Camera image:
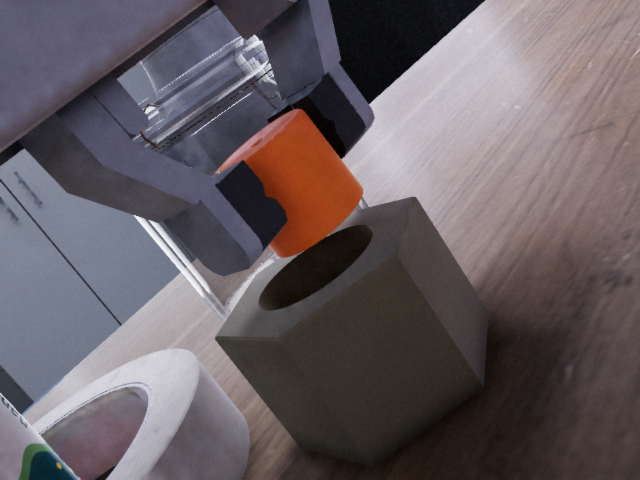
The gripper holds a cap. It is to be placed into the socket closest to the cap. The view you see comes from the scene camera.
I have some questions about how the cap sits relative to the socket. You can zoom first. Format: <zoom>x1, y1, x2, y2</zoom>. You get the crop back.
<zoom>250, 70, 560, 380</zoom>
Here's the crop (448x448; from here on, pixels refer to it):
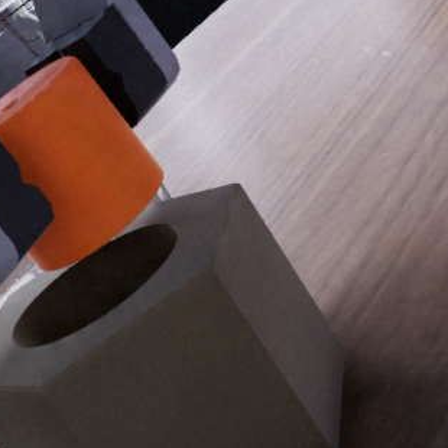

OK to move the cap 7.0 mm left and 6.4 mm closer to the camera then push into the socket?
No. Swing the cap's top 4.1 degrees right and 2.0 degrees farther from the camera, pivoting on its leading end. Then make that move, and push it straight in.
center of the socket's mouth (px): (93, 283)
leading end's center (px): (99, 218)
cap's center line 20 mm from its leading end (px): (25, 125)
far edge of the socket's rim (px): (80, 260)
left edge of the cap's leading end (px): (38, 267)
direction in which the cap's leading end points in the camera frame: [0.60, 0.74, 0.30]
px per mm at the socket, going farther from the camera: 1.8
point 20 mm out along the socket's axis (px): (23, 184)
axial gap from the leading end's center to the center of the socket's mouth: 6.8 mm
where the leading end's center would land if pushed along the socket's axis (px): (121, 249)
